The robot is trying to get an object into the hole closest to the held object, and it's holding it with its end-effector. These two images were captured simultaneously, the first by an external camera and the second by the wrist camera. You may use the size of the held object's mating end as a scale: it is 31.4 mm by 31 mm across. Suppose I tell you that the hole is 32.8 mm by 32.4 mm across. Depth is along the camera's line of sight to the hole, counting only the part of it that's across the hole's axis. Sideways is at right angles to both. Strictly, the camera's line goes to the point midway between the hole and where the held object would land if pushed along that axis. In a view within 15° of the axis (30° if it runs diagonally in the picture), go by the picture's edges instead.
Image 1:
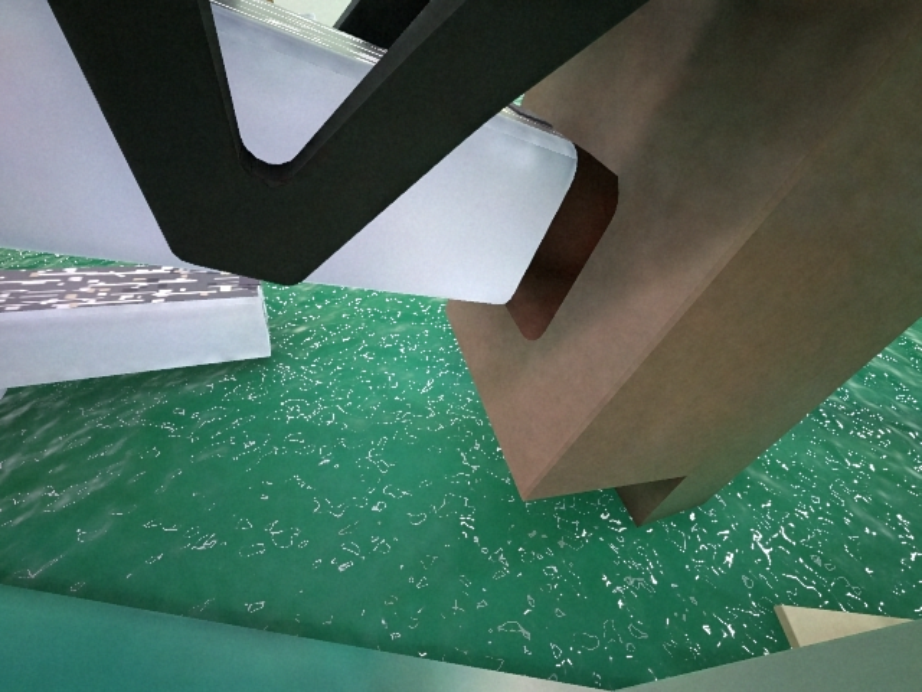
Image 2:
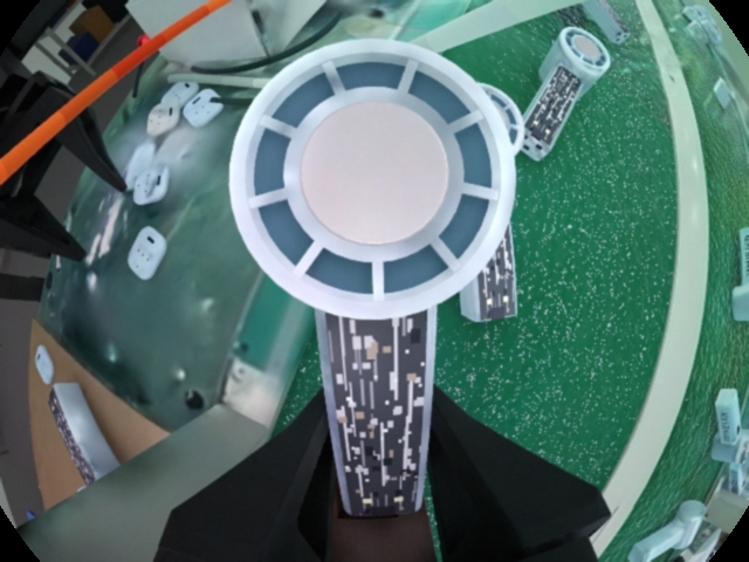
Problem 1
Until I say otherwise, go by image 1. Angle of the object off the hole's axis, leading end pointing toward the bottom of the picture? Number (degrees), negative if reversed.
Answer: 1
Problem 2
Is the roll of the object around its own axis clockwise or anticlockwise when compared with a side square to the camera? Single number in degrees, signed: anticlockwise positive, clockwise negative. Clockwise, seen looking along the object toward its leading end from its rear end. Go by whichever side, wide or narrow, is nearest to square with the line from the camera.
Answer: -18
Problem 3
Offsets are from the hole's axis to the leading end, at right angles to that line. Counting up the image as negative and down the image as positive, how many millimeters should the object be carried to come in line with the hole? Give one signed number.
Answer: +4.1 mm
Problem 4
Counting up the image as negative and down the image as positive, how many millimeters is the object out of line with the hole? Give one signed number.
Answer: -4.1 mm
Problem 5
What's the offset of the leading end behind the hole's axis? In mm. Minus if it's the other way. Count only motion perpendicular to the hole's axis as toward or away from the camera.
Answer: 5.6
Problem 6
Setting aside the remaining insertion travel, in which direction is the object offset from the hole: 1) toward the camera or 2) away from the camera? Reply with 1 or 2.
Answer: 2
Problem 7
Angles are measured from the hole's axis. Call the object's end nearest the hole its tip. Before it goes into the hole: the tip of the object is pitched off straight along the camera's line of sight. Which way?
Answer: Away from the lens
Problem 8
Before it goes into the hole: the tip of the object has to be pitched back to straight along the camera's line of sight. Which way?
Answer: Toward the lens
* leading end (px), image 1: (505, 203)
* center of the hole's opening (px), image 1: (534, 232)
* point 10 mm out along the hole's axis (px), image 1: (488, 223)
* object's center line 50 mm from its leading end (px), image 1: (198, 123)
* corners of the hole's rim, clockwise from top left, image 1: (535, 116), (633, 182), (532, 352), (478, 260)
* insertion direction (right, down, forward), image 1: [0.91, 0.04, 0.42]
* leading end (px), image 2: (381, 487)
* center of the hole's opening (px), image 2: (366, 490)
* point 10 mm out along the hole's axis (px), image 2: (365, 476)
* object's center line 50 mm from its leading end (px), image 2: (378, 397)
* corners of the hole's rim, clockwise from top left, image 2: (331, 464), (400, 463), (407, 517), (325, 518)
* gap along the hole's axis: 4.5 mm
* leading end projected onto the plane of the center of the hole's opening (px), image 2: (381, 493)
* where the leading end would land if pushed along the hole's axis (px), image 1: (524, 208)
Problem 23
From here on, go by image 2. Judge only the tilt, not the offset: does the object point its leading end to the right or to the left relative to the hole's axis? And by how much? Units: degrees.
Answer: right, 1 deg
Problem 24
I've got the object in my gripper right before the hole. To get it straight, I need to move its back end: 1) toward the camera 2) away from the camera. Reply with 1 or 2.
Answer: 2
